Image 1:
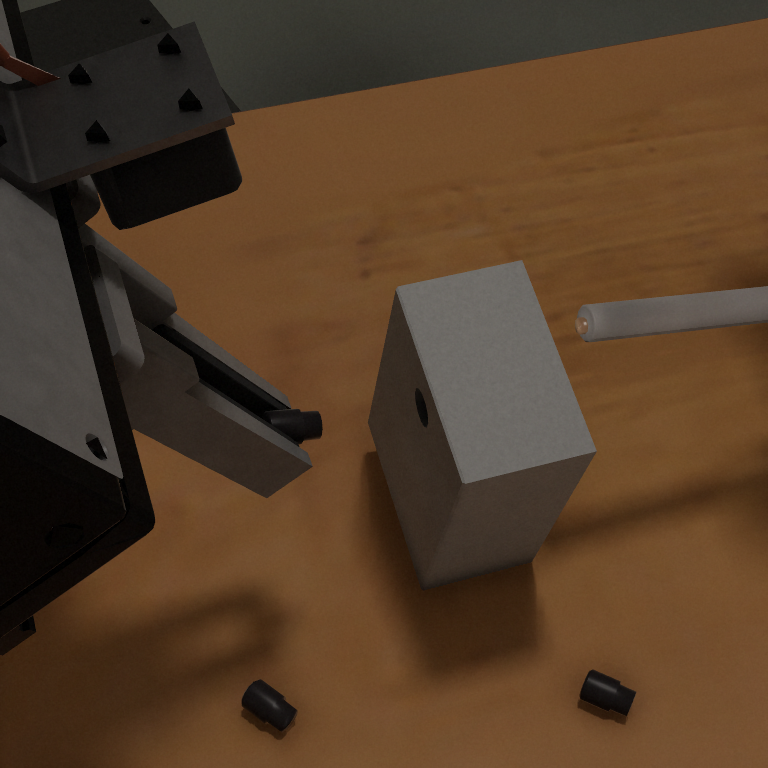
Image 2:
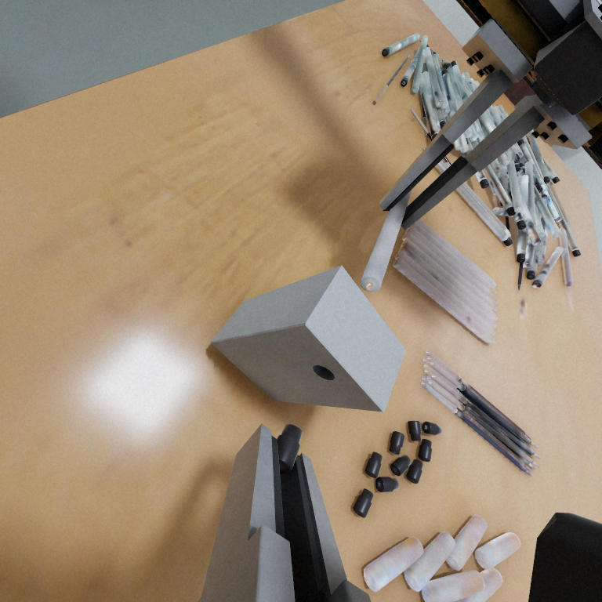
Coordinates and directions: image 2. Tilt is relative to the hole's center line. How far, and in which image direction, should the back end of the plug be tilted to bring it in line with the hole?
5° to the left
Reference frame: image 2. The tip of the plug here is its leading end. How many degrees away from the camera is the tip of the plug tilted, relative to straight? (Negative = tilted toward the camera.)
12°
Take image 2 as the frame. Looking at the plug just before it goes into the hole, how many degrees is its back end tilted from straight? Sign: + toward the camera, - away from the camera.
+12°
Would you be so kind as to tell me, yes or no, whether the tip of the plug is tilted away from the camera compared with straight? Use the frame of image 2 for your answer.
Yes
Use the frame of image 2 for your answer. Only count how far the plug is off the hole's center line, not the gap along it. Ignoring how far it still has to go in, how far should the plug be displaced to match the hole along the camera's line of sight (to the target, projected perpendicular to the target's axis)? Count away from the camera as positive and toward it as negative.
+1.8 mm
